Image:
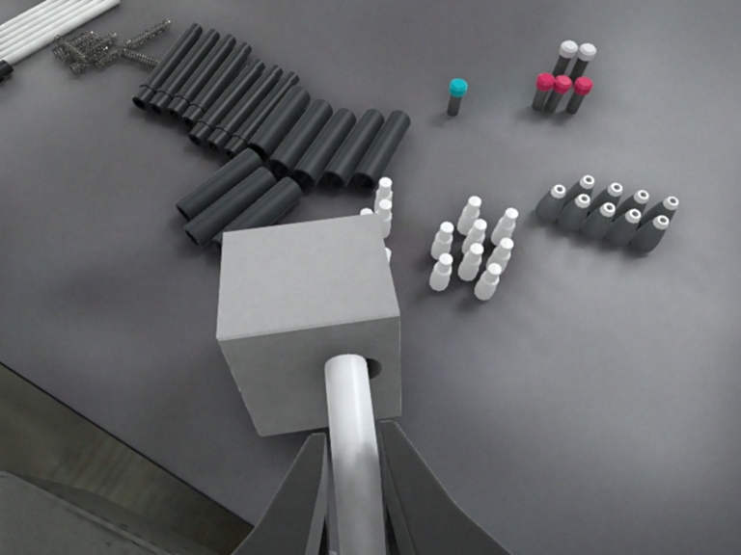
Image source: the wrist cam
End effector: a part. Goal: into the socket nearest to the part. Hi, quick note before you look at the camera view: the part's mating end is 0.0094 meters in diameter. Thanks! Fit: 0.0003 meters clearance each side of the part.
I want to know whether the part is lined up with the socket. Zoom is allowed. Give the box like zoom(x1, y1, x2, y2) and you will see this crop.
zoom(210, 265, 500, 555)
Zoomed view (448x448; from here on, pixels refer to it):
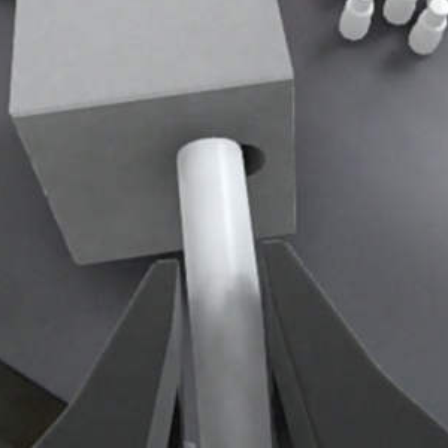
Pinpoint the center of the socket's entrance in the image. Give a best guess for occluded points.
(233, 162)
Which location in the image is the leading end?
(209, 151)
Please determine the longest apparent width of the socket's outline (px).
65 px
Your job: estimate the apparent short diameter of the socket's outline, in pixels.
35 px
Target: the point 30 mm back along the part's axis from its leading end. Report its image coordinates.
(231, 366)
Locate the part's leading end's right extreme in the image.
(241, 147)
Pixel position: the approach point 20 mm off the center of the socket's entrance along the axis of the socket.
(251, 281)
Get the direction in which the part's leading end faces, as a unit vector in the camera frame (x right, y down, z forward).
[-0.12, -0.83, 0.54]
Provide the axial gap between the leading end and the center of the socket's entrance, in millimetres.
2.9 mm
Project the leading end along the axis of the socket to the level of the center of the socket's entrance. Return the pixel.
(206, 135)
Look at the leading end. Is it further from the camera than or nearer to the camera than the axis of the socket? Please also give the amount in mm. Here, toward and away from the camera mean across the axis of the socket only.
nearer, 8.4 mm
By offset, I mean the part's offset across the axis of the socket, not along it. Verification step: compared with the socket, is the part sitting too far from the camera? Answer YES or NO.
NO
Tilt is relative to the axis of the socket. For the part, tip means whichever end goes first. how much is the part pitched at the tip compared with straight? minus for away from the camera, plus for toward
+10°
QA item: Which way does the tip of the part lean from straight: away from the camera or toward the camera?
The tip leans 10° toward the camera.
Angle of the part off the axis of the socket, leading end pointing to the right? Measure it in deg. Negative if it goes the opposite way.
+1
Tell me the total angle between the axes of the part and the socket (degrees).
10°
